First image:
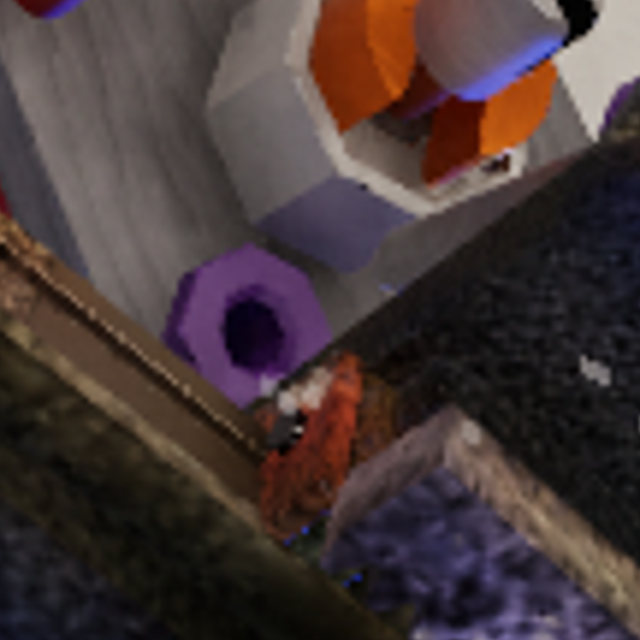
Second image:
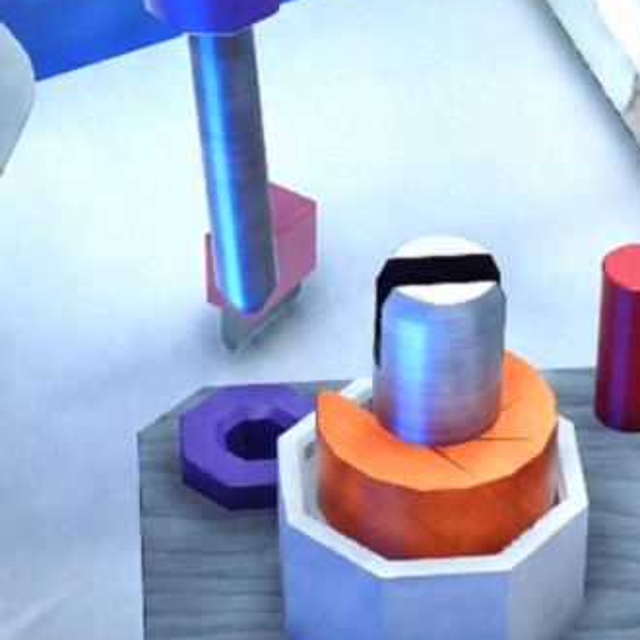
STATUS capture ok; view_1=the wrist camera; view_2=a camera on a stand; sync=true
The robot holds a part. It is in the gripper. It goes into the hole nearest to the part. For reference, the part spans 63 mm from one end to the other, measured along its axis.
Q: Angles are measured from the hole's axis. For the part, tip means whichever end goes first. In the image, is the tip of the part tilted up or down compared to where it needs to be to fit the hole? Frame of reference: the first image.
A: up
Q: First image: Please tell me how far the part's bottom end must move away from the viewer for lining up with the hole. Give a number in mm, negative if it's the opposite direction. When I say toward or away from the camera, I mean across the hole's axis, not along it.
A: -2.3
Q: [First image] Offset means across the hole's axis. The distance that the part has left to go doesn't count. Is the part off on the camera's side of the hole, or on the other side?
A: the other side
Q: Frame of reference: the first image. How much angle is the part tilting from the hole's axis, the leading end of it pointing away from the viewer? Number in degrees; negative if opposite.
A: -1
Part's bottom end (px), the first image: [385, 270]
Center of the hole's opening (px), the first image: [258, 331]
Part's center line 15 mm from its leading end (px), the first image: [475, 233]
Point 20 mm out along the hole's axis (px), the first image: [360, 275]
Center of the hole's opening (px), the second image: [257, 432]
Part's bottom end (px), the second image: [250, 304]
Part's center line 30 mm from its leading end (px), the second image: [226, 89]
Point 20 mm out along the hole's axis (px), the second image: [254, 298]
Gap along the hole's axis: 21.1 mm
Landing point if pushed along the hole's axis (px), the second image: [253, 446]
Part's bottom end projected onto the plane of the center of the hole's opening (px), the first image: [277, 329]
